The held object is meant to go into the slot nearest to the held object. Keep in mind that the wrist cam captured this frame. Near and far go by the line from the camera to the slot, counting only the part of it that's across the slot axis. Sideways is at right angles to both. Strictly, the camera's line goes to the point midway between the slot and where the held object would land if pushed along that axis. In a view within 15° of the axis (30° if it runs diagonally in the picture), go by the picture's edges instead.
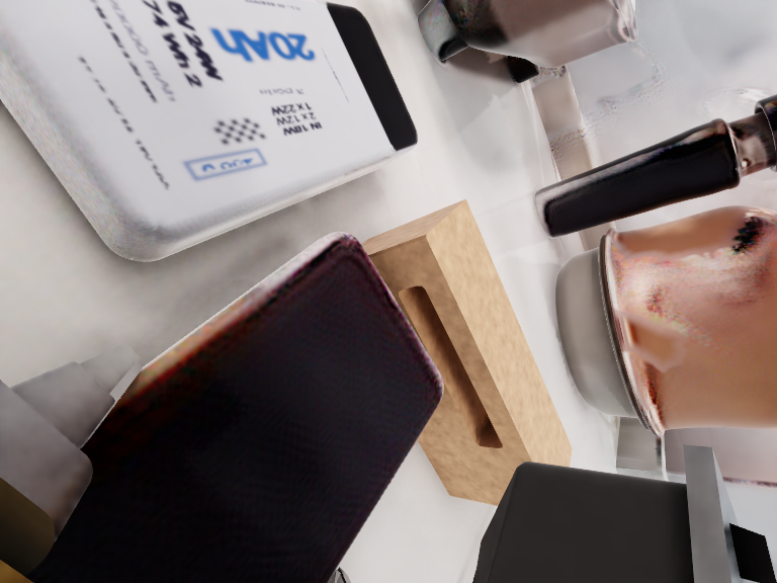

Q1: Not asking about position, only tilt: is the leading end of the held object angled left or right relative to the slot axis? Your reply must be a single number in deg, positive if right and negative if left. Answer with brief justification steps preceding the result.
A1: Leading end at (397, 312)
50 mm back along its center line: (302, 418)
If it were straight, that would be at (308, 410)
The difference has a component of 4.5 px left
At about 3.52 px/mm, that's 4.5 / 3.52 = 1.3 mm
Its rear end leans asin(1.3 / 50) = 1° that way, so its leading end points right
Final answer: 1

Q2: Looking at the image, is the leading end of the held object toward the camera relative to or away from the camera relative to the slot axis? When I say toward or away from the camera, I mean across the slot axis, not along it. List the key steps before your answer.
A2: Leading end at (397, 312), slot at (452, 373)
Gap along the axis ≈ 5.2 mm
Pushed straight in, it lands at (403, 305)
Its miss has a component of 27.3 px toward the camera
Scale that way ≈ 1.77 px/mm
Offset = 27.3 / 1.77 = 15.4 mm
Final answer: toward

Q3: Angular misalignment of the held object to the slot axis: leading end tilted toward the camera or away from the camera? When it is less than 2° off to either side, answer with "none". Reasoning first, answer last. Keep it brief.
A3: If it were straight, the held object would be seen about 46° from end-on
It's seen about 56° from end-on
Its rear end leans 56 - 46 = 10° away from the camera, so its leading end points toward the camera
Final answer: toward
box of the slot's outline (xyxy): [395, 284, 504, 449]
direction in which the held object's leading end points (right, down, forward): [0.57, -0.58, 0.58]
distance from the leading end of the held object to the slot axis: 34.5 mm
